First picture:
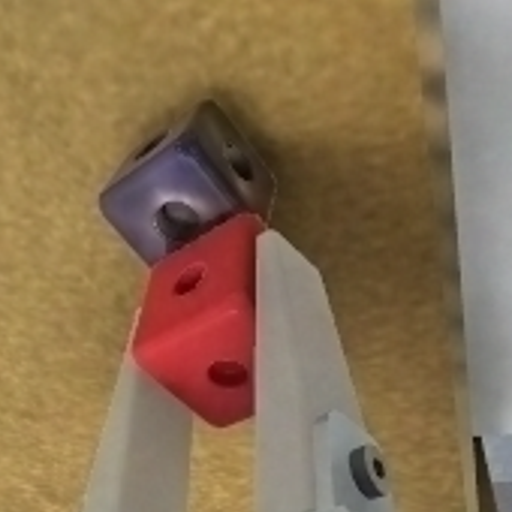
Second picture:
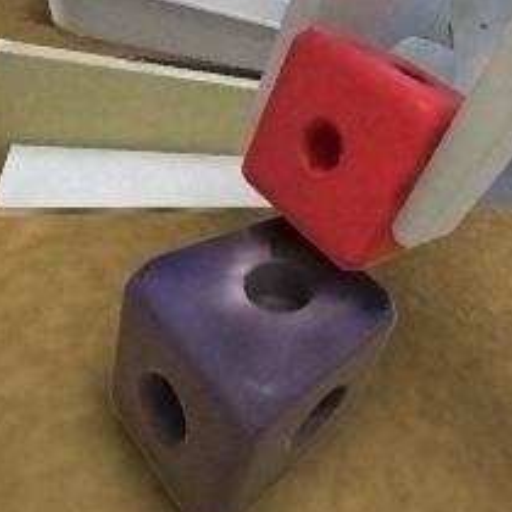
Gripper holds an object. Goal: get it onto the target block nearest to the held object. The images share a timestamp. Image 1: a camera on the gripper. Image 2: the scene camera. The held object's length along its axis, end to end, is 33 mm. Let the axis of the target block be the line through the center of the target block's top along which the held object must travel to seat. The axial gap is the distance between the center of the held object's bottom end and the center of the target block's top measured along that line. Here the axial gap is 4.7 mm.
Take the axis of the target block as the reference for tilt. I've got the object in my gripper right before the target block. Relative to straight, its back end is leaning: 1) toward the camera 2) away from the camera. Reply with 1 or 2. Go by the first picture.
2
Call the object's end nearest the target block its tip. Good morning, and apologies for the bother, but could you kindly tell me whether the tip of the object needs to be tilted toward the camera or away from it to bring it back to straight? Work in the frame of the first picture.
Away
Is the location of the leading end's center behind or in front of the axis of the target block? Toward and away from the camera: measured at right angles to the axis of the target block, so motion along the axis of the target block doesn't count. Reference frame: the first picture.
behind
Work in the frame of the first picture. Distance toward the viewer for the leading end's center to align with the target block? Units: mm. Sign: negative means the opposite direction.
+5.7
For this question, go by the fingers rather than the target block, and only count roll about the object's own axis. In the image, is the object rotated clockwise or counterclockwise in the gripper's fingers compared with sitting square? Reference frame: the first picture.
clockwise
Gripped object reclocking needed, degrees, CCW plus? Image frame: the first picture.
+2°
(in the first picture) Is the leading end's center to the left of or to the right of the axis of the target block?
right
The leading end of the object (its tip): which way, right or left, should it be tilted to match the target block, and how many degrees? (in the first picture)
Right, 7°
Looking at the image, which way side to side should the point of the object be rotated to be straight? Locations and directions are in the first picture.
Right
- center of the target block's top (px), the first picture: [176, 223]
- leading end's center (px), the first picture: [238, 276]
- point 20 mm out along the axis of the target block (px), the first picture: [156, 265]
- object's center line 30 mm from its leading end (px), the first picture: [228, 364]
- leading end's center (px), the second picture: [344, 212]
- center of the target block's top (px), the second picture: [282, 283]
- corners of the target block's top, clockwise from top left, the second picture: [126, 260], [296, 206], [406, 301], [256, 417]
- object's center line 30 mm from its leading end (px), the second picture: [405, 88]
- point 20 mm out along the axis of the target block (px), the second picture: [313, 191]
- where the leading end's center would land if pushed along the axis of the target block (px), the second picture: [337, 228]
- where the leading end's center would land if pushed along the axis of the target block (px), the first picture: [240, 266]
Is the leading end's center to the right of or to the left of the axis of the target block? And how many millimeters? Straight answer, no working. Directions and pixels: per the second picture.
right, 6.4 mm
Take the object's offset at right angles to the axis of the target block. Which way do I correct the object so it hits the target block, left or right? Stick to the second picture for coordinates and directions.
left
